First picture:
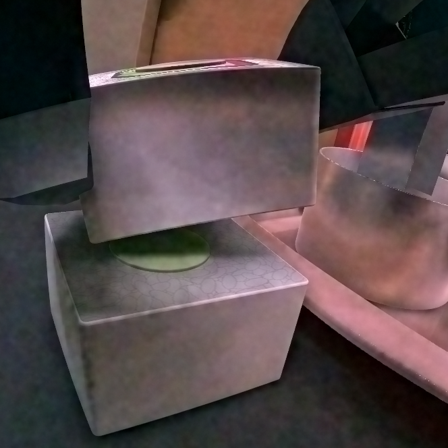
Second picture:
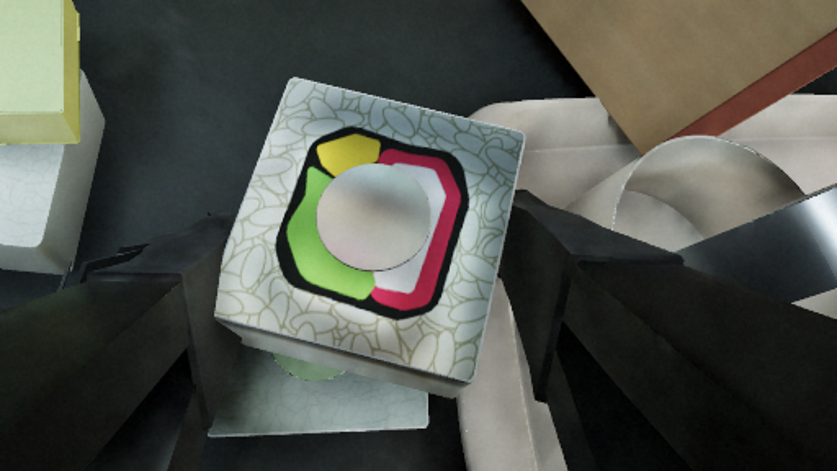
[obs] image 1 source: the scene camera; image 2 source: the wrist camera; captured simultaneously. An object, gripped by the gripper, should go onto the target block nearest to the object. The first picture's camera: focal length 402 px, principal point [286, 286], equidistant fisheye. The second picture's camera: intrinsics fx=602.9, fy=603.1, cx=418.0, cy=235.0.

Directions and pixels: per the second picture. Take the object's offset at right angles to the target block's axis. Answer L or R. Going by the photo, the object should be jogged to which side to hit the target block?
L
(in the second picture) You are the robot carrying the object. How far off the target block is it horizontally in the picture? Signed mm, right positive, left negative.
+8.1 mm
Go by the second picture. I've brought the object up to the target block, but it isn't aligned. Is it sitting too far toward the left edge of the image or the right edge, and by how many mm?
The right edge, 8.1 mm
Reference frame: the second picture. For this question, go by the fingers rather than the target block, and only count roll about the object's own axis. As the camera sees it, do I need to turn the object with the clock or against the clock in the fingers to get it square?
against
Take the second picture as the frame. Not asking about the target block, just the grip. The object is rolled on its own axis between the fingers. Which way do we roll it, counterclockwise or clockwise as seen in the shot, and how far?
Counterclockwise, 16.1°
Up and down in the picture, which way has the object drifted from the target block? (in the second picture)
Up
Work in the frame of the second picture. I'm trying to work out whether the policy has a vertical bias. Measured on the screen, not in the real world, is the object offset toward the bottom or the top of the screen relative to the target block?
Top
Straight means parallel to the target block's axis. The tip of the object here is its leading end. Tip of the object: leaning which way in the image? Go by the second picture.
Right
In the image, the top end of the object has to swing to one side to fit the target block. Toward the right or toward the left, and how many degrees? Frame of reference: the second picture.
Toward the right, 13.5°
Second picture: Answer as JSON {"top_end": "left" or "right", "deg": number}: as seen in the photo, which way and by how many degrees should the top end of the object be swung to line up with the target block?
{"top_end": "right", "deg": 13.5}
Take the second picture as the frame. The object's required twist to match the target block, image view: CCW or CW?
CCW
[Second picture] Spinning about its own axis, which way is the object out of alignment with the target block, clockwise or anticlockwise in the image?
It's out clockwise.
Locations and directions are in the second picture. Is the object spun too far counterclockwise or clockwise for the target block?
Clockwise
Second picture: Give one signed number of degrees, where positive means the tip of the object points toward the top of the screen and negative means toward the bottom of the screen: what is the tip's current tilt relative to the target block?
-2.7
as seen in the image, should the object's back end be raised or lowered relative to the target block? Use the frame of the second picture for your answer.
it should be lowered.
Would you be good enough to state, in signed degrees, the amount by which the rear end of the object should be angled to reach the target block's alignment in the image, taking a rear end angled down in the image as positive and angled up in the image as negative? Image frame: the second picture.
+2.7°
